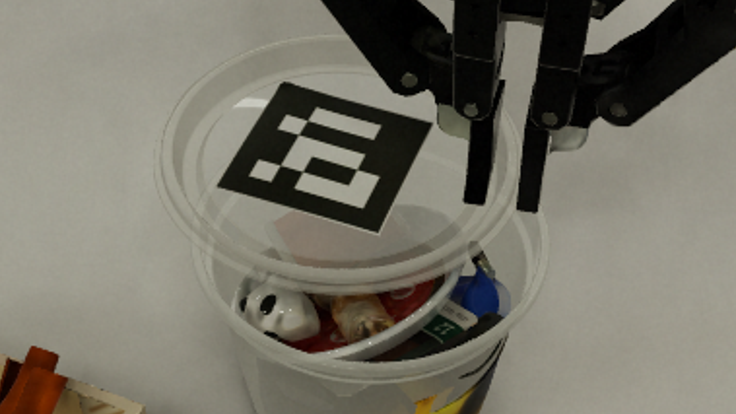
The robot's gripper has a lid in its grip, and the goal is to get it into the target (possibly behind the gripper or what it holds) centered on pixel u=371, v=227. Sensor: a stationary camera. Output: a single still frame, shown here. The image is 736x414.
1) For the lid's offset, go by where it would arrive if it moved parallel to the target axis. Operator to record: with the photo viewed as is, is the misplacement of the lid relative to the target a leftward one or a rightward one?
Leftward

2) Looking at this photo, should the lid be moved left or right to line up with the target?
It should be moved right.

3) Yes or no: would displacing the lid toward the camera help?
Yes

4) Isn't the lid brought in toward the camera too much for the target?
No
